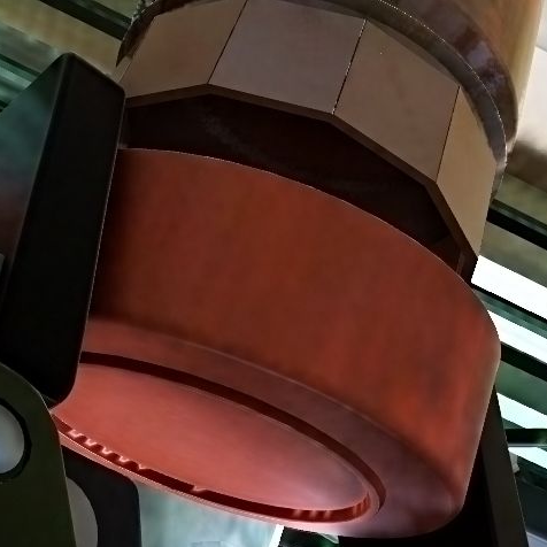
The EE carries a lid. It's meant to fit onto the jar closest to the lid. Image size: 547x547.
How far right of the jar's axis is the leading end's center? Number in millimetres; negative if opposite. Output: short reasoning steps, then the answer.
Leading end at (249, 297), jar at (264, 237)
Gap along the axis ≈ 8.2 mm
Pushed straight on, it lands at (270, 240)
Its miss has a component of 7.0 px right
Scale that way ≈ 8.42 px/mm
Offset = 7.0 / 8.42 = 0.8 mm
Answer: 0.8
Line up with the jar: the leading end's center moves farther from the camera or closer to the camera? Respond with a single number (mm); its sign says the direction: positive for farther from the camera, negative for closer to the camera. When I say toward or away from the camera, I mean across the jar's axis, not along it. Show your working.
Leading end at (249, 297), jar at (264, 237)
Gap along the axis ≈ 8.2 mm
Pushed straight on, it lands at (270, 240)
Its miss has a component of 1.0 px farther from the camera
Scale that way ≈ 4.61 px/mm
Offset = 1.0 / 4.61 = 0.2 mm
Answer: -0.2
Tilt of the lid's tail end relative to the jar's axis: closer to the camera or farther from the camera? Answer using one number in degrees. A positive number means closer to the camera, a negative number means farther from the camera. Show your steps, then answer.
Leading end at (249, 297)
10 mm back along its center line: (220, 378)
If it were straight, that would be at (221, 374)
The difference has a component of 4.2 px farther from the camera
At about 4.0 px/mm, that's 4.2 / 4.0 = 1.0 mm
Its tail end leans asin(1.0 / 10) = 6° that way, so its leading end points closer to the camera
Answer: -6
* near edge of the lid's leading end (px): (295, 177)
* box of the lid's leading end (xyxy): [14, 146, 500, 407]
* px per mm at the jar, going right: 8.4
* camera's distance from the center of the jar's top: 11.7 cm
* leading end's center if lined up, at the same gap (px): (243, 294)
